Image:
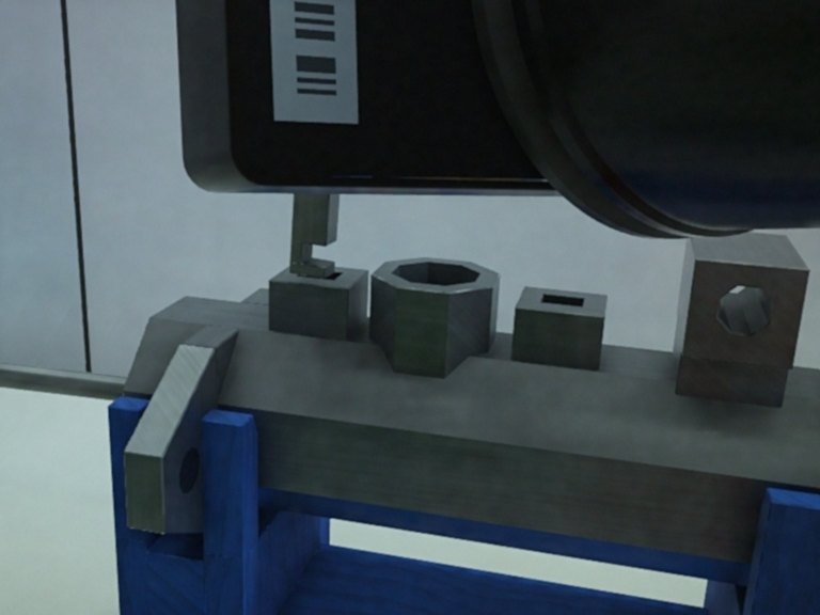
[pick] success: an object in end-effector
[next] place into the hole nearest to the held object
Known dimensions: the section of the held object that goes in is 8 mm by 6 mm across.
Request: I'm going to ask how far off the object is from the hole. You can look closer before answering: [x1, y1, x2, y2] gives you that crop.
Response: [200, 180, 380, 360]
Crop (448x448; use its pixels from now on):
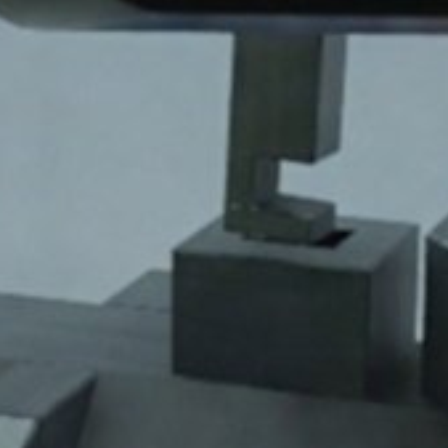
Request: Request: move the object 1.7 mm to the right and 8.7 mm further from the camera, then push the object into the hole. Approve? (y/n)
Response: No. Tilt the object's tail end 2.8 degrees to the left, pivoting on its bottom. Roll it 4.7 degrees anticlockwise, as seen from its tail end. Then make that move, and push it straight in.
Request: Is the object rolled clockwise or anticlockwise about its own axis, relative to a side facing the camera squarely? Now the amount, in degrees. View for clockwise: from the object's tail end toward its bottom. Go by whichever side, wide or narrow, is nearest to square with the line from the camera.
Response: 22.6 degrees clockwise
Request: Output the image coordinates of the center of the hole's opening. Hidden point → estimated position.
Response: (298, 235)
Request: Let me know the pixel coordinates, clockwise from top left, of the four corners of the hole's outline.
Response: (238, 239), (264, 220), (357, 230), (334, 250)
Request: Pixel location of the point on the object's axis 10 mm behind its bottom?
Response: (285, 115)
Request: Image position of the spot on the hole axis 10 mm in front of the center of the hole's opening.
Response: (300, 123)
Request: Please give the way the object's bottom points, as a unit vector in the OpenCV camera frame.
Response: [-0.09, 0.95, 0.29]
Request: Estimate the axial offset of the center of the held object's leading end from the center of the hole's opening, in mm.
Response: 2.7
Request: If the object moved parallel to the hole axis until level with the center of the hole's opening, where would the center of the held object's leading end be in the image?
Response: (278, 262)
